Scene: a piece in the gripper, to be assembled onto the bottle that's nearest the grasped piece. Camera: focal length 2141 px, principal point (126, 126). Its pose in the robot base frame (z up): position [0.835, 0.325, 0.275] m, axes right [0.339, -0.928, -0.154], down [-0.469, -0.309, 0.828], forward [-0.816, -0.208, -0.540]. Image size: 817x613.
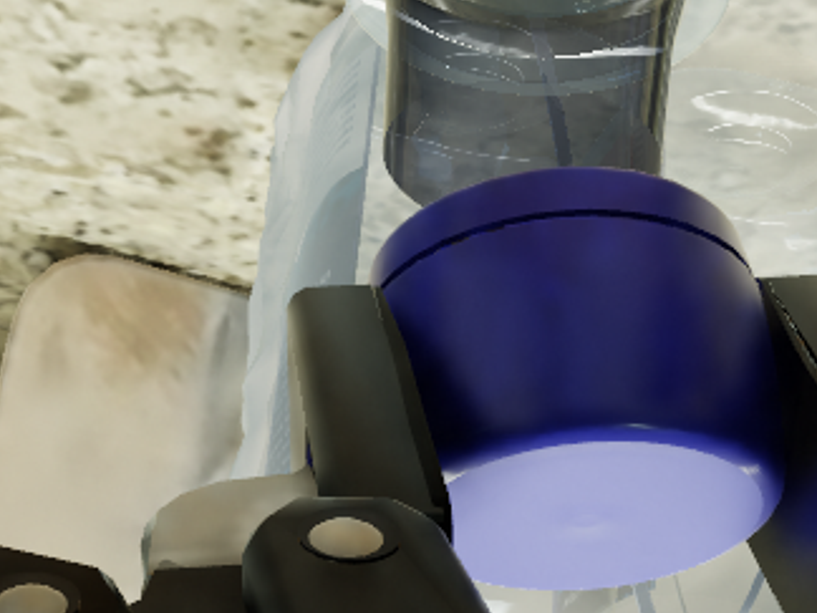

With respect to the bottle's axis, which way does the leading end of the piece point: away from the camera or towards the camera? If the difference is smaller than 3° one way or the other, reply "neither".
neither
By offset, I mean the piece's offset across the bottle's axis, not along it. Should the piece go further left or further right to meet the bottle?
left
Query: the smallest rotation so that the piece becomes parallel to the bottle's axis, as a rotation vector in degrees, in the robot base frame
[-7, -5, 0]
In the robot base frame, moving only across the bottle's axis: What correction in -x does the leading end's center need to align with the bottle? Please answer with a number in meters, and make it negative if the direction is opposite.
0.0017
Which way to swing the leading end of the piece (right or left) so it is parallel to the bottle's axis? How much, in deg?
9.1° right
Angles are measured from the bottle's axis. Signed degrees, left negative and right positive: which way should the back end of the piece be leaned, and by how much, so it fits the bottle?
-9.1°
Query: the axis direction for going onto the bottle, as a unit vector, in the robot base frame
[0.00, 0.00, -1.00]
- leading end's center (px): (551, 265)
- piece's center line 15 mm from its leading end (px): (574, 436)
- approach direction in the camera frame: [0.15, -0.83, 0.54]
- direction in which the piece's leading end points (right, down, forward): [0.00, -0.81, 0.58]
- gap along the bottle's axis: 0.0098 m
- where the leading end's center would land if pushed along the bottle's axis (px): (557, 161)
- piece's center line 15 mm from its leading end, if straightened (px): (542, 438)
